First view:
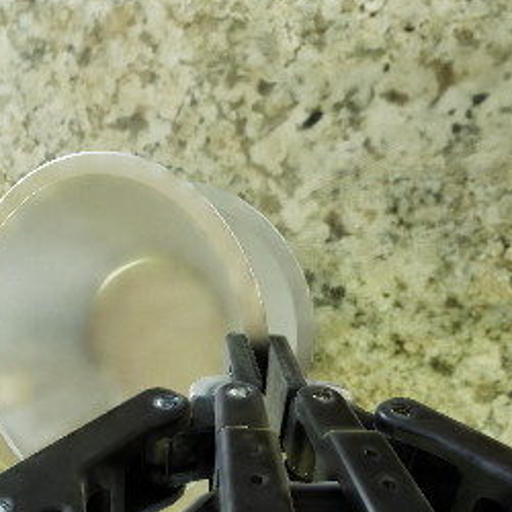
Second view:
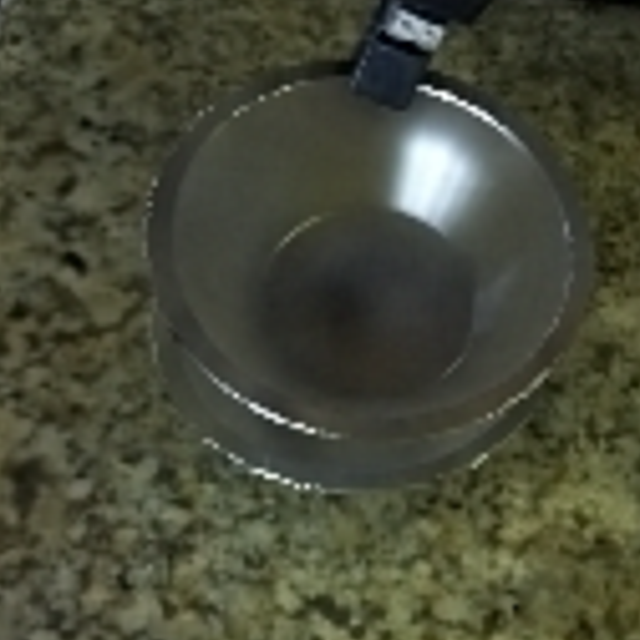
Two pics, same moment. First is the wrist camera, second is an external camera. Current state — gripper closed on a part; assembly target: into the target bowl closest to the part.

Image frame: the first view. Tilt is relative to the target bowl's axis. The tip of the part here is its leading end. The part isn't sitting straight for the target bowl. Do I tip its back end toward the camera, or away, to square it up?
Toward
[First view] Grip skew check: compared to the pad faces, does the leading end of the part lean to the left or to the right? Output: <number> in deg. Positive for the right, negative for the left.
30
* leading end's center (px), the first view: x=156, y=339
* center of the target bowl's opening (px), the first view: x=160, y=334
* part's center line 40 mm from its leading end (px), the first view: x=102, y=347
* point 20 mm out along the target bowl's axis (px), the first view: x=143, y=337
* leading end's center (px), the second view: x=365, y=304
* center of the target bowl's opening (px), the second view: x=360, y=316
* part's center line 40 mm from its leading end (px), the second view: x=375, y=248
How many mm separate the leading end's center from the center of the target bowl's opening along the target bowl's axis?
Can't tell exactly at this size: about 0 to 14 mm. A closer look would help.
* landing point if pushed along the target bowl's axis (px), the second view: x=364, y=315
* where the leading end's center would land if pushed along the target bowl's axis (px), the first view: x=161, y=338
